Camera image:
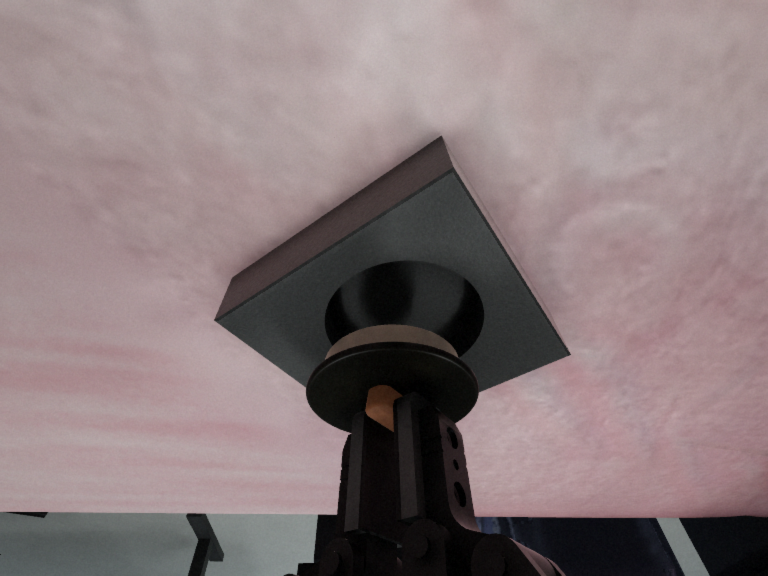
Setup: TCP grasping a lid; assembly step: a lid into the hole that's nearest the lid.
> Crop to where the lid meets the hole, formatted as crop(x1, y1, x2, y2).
crop(180, 190, 510, 520)
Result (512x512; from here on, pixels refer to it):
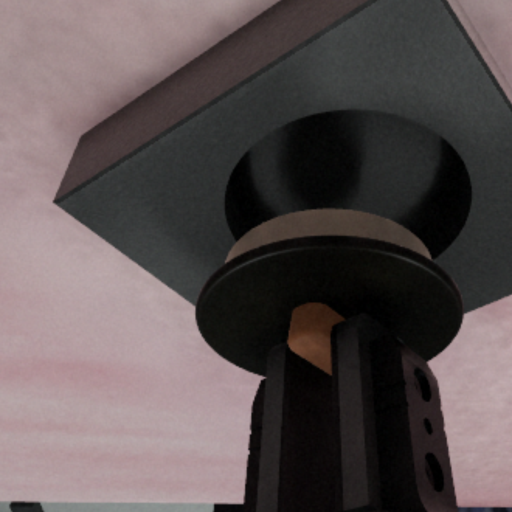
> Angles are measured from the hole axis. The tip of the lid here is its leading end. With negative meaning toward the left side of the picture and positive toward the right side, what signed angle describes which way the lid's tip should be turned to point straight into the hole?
-2°
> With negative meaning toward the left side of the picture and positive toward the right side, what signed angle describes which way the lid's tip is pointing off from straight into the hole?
+2°
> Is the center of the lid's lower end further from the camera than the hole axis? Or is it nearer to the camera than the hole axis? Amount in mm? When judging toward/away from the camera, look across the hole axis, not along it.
6.5 mm further
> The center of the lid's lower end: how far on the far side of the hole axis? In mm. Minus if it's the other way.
6.5
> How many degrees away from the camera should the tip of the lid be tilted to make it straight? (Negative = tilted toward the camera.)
5°
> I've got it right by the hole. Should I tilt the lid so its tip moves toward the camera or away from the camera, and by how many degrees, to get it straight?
Tip away from the camera, 5°
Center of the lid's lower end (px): [328, 274]
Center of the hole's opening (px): [348, 209]
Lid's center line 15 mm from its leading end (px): [329, 331]
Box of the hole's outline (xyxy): [225, 109, 471, 287]
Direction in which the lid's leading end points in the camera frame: [0.00, -0.70, 0.71]
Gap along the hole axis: 14.6 mm
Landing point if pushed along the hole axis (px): [326, 229]
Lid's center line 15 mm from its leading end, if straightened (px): [331, 328]
